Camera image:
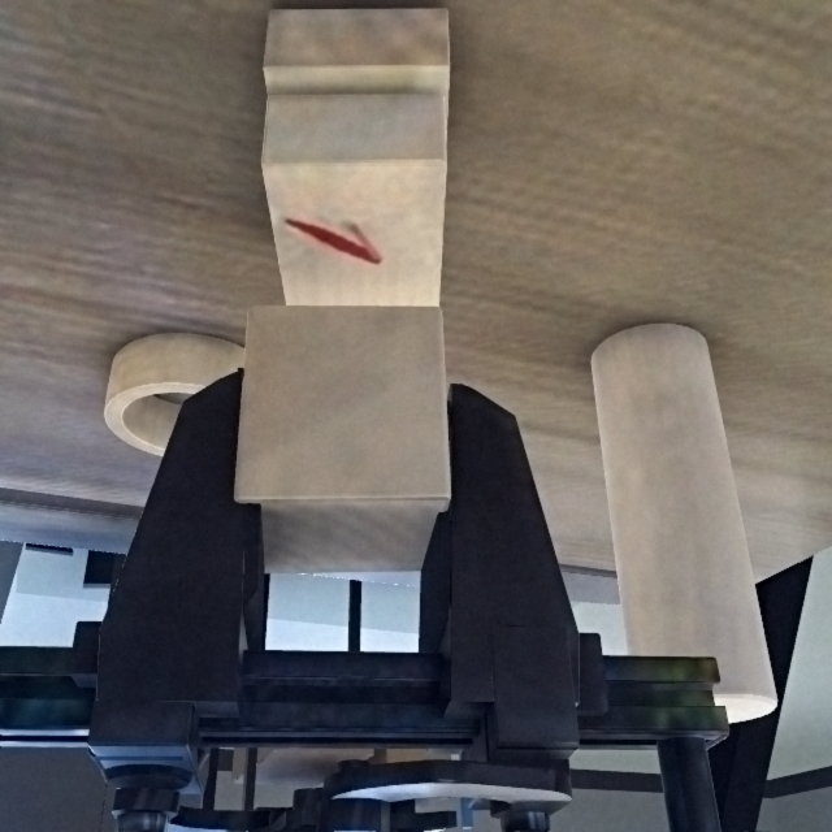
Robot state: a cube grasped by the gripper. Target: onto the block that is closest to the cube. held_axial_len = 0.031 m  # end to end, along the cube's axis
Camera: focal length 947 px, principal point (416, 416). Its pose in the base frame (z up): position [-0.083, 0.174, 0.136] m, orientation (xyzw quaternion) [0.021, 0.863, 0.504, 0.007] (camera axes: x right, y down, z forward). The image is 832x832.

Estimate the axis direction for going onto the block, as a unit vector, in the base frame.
[0.00, 0.00, -1.00]

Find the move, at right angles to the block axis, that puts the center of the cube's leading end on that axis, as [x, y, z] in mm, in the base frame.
[-1.2, 10.6, 0.0]

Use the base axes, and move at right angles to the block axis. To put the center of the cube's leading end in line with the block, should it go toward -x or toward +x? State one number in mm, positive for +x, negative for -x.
-1.2

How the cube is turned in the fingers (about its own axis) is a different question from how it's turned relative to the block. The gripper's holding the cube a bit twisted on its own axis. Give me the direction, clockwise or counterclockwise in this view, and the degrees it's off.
Counterclockwise, 3°

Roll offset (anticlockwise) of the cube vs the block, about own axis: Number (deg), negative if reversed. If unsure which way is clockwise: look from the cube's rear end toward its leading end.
-3

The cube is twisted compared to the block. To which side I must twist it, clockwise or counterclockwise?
Counterclockwise

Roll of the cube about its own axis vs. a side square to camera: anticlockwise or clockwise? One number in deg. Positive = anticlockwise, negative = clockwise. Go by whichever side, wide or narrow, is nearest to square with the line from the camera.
1

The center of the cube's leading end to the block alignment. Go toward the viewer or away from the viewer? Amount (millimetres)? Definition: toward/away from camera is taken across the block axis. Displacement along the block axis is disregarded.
10.4 mm away
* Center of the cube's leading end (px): (344, 357)
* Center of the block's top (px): (361, 282)
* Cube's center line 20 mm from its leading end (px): (341, 470)
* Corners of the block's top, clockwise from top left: (258, 161), (449, 162), (436, 370), (296, 370)
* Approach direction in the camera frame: [-0.01, -0.87, 0.49]
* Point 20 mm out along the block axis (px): (359, 375)
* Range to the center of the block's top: 17.4 cm
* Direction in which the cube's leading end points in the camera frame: [-0.01, -0.87, 0.49]

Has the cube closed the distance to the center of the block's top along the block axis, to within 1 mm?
No
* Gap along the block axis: 23.2 mm
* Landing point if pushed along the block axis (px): (348, 244)
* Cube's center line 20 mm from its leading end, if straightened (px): (341, 470)
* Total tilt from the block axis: 0°
